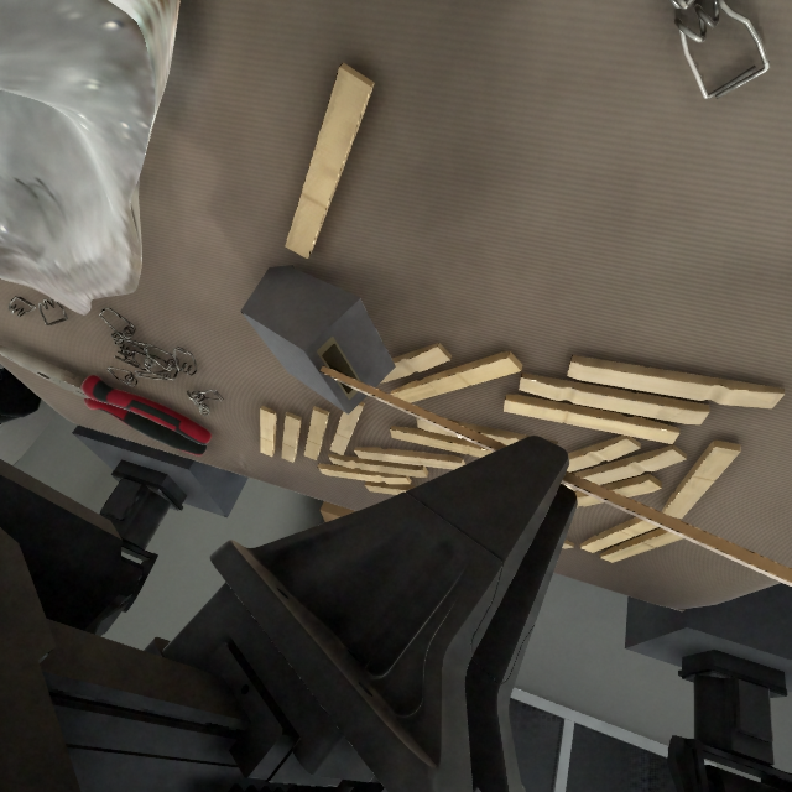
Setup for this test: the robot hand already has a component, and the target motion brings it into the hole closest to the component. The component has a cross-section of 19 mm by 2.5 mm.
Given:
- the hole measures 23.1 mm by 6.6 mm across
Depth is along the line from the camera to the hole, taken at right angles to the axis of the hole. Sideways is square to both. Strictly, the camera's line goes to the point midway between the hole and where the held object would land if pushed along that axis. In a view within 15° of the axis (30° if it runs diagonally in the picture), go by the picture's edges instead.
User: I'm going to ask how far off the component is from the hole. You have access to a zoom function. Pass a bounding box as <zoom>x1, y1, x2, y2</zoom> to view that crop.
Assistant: <zoom>200, 240, 460, 500</zoom>
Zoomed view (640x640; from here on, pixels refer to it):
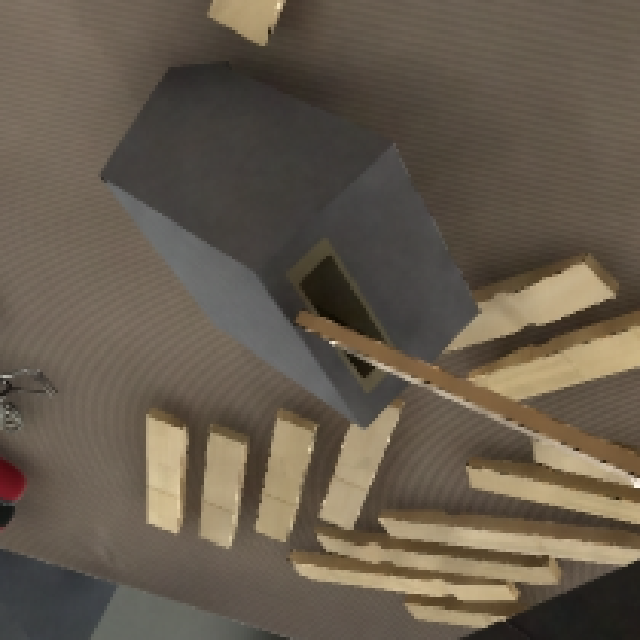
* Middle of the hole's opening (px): (347, 319)
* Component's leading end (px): (338, 337)
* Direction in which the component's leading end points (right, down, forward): [-0.73, -0.31, 0.61]
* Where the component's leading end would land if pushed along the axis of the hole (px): (324, 328)
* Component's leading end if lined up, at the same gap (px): (360, 327)
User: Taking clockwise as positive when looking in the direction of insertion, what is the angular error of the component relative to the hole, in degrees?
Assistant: -21°
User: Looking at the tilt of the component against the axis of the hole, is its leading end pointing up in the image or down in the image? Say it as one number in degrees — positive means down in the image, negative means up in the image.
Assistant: +6
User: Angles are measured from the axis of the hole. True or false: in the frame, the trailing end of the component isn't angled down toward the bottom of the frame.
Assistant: True
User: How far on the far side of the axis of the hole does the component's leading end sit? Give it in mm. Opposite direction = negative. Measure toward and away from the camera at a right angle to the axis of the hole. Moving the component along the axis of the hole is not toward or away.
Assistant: -3
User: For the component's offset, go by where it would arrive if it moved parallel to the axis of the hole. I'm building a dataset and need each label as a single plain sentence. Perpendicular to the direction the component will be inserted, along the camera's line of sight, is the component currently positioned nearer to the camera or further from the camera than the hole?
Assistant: It is positioned nearer to the camera.
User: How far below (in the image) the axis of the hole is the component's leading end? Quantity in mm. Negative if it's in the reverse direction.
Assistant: +3
